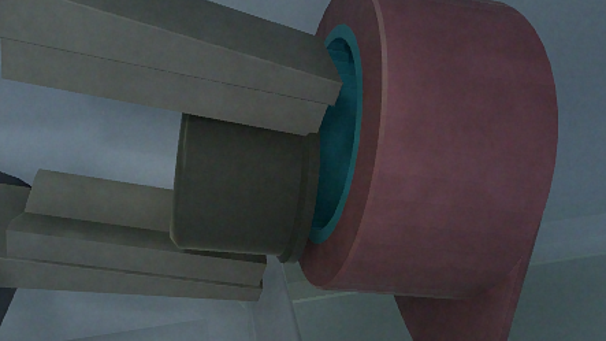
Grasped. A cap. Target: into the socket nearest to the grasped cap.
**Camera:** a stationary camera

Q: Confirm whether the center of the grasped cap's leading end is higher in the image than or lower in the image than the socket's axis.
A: Lower
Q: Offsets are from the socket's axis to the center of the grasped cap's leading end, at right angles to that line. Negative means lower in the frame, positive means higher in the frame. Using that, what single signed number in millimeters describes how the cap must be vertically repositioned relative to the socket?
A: +10 mm
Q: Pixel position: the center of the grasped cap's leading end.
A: (296, 176)
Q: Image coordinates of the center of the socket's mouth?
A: (323, 133)
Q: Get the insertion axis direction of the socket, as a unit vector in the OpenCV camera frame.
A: [0.98, 0.11, 0.14]
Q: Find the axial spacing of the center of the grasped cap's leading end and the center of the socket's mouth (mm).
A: 5
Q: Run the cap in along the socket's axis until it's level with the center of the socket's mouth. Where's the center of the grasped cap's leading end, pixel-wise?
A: (317, 178)
